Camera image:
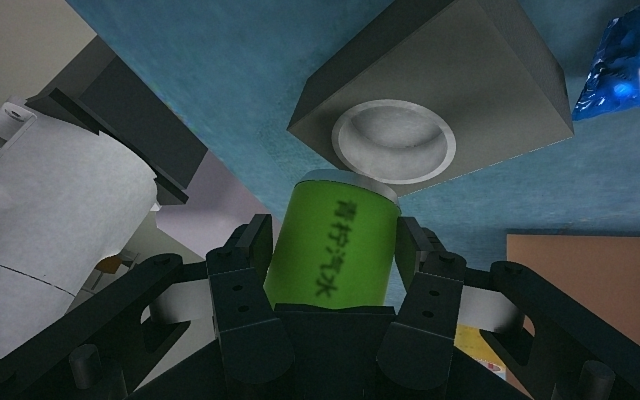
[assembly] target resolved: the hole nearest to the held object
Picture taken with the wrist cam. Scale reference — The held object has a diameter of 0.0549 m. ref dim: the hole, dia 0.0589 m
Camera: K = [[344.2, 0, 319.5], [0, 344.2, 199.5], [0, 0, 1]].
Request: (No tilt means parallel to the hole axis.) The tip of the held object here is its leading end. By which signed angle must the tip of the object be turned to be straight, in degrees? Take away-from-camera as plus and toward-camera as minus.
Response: +14°
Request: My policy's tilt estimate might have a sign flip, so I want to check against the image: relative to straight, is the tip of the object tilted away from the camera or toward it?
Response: The tip is tilted toward the camera.
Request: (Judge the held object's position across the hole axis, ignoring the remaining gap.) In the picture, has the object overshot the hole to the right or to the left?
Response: It has overshot to the left.
